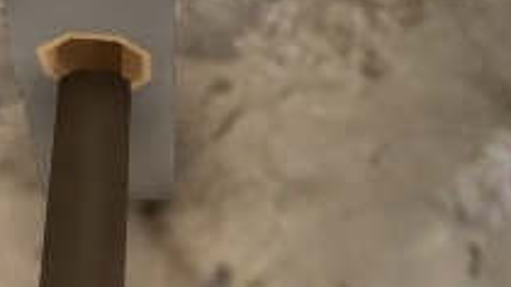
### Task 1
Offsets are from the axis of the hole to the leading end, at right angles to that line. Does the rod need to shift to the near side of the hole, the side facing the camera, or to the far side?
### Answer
near
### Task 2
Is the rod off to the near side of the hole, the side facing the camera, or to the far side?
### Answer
far
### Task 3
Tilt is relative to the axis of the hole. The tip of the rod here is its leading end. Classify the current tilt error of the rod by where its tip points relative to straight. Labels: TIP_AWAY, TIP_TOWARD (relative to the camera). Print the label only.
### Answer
TIP_TOWARD
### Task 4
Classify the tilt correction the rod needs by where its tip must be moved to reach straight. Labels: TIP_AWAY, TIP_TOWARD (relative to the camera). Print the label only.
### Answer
TIP_AWAY
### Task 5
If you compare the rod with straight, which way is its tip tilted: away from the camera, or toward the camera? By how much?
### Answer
Toward the camera, 2.2 degrees
